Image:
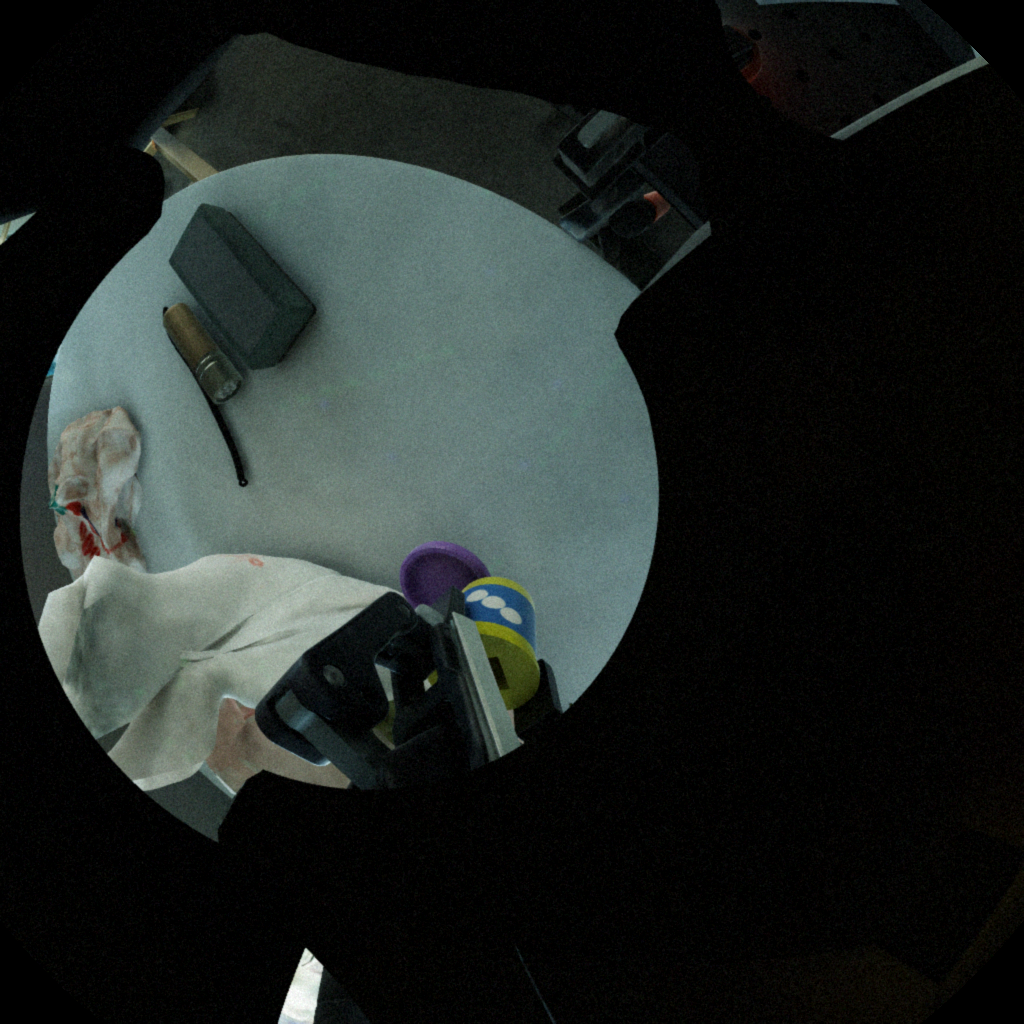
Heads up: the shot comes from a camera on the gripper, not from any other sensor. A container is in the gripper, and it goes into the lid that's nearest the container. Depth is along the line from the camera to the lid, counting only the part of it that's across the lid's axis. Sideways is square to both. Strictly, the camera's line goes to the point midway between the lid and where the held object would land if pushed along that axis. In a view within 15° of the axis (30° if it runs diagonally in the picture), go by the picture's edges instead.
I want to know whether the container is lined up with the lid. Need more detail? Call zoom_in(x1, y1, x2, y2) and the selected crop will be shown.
zoom_in(390, 420, 700, 730)
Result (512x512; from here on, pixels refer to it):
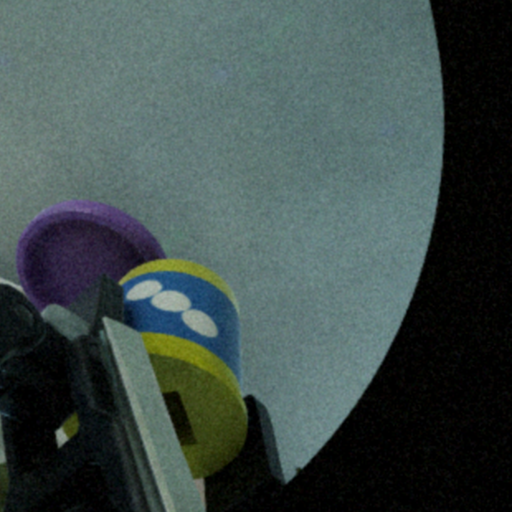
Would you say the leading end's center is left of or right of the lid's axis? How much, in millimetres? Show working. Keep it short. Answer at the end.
Leading end at (175, 309), lid at (88, 280)
Gap along the axis ≈ 4.9 mm
Pushed straight in, it lands at (180, 300)
Its miss has a component of 89.2 px right
Scale that way ≈ 3.25 px/mm
Offset = 89.2 / 3.25 = 27.4 mm
Final answer: right, 27.4 mm
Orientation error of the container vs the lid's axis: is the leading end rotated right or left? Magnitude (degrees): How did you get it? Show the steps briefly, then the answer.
Leading end at (175, 309)
30 mm back along its center line: (162, 375)
If it were straight, that would be at (146, 370)
The difference has a component of 16.0 px right
At about 3.74 px/mm, that's 16.0 / 3.74 = 4.3 mm
Its rear end leans asin(4.3 / 30) = 8° that way, so its leading end points left
Final answer: left, 8°
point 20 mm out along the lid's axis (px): (64, 316)
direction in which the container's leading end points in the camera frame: [0.09, -0.41, 0.91]
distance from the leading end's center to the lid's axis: 29.7 mm
